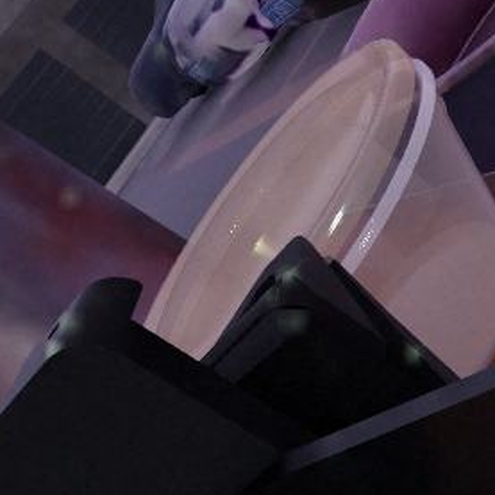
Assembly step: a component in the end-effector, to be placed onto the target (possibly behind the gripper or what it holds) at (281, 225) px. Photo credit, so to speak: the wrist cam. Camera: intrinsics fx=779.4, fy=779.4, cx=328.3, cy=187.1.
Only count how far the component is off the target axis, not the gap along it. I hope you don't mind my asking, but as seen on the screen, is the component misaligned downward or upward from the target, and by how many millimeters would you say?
Downward, 2.2 mm

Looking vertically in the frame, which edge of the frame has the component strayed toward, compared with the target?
The bottom edge

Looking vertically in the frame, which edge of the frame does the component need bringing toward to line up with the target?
The top edge
